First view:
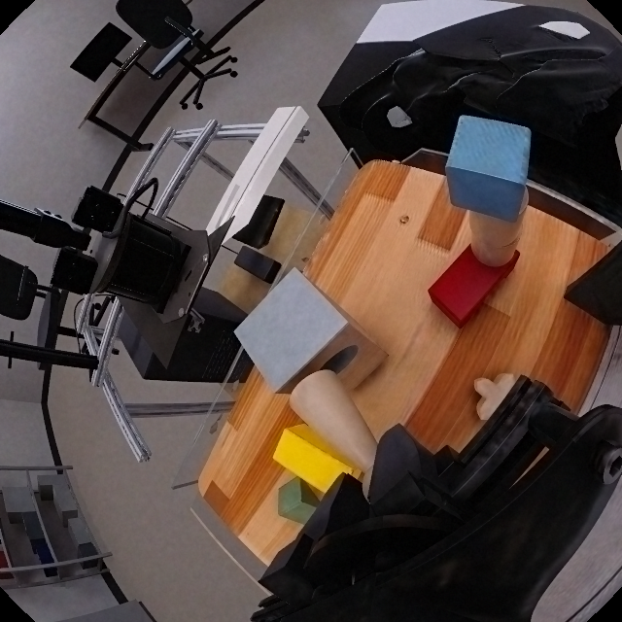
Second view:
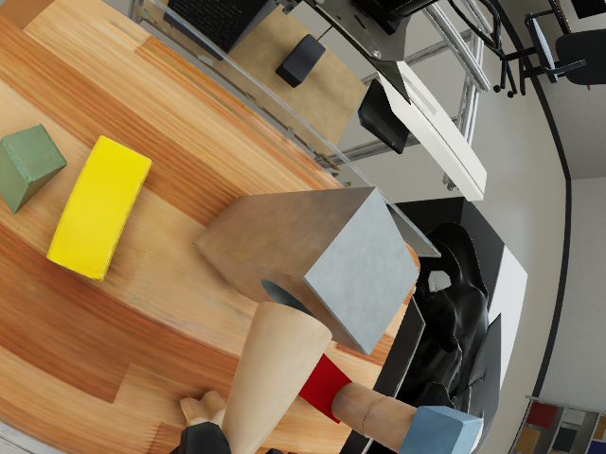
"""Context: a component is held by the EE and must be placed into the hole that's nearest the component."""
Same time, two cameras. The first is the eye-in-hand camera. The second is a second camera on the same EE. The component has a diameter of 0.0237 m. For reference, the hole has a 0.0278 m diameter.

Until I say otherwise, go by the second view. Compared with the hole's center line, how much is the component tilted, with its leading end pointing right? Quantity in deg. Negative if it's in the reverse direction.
-14

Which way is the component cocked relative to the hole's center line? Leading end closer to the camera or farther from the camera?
Farther

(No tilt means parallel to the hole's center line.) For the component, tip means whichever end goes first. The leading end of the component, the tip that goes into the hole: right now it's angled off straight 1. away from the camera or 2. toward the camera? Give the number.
1

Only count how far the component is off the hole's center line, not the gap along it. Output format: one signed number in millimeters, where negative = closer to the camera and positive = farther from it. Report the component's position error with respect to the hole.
-24

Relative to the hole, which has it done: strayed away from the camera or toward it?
toward
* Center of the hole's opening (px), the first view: (336, 365)
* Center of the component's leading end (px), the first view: (313, 391)
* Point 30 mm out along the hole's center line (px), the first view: (376, 410)
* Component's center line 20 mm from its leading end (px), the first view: (341, 425)
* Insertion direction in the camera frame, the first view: [-0.58, -0.65, 0.48]
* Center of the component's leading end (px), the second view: (293, 322)
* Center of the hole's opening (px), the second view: (289, 304)
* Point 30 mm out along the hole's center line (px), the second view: (237, 365)
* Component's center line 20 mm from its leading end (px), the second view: (265, 384)
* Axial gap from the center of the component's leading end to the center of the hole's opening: 9 mm
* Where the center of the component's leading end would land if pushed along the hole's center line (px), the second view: (311, 301)
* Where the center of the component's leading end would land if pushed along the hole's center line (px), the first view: (302, 376)
